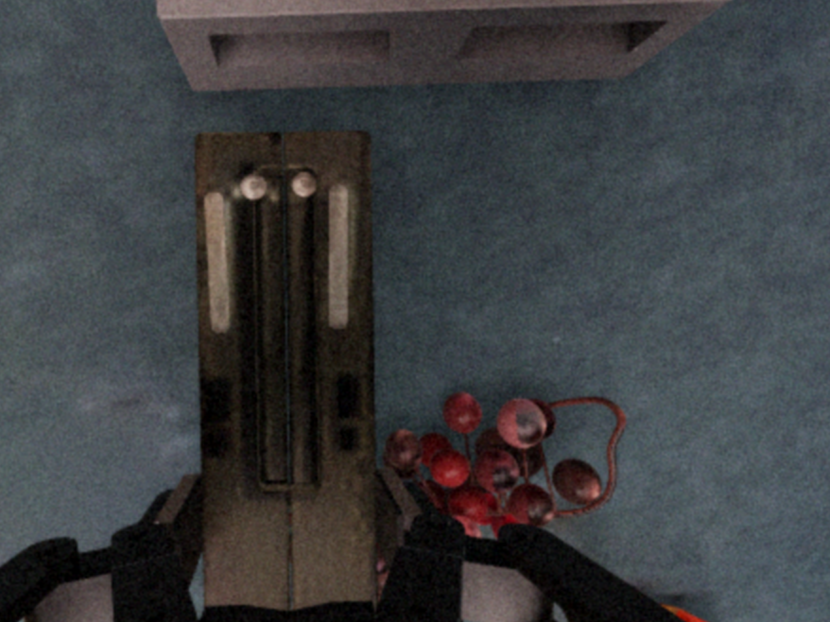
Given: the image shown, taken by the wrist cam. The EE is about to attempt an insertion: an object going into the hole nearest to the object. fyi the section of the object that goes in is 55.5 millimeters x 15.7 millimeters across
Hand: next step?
Swing the object's tail end 5° further from the camera, pivoting on its leading end. Shift the object 7.2 mm to the right and 5.9 mm nearer to the camera. Then guide it straight in.
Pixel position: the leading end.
(282, 142)
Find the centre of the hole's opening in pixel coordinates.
(303, 49)
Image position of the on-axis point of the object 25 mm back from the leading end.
(284, 218)
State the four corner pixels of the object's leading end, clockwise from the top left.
(193, 131), (371, 129), (363, 152), (203, 154)
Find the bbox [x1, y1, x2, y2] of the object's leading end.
[193, 129, 371, 154]
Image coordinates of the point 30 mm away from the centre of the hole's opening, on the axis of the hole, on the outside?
(305, 150)
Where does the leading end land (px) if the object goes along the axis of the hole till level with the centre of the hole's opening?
(280, 60)
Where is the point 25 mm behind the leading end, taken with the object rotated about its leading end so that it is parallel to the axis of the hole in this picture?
(284, 220)
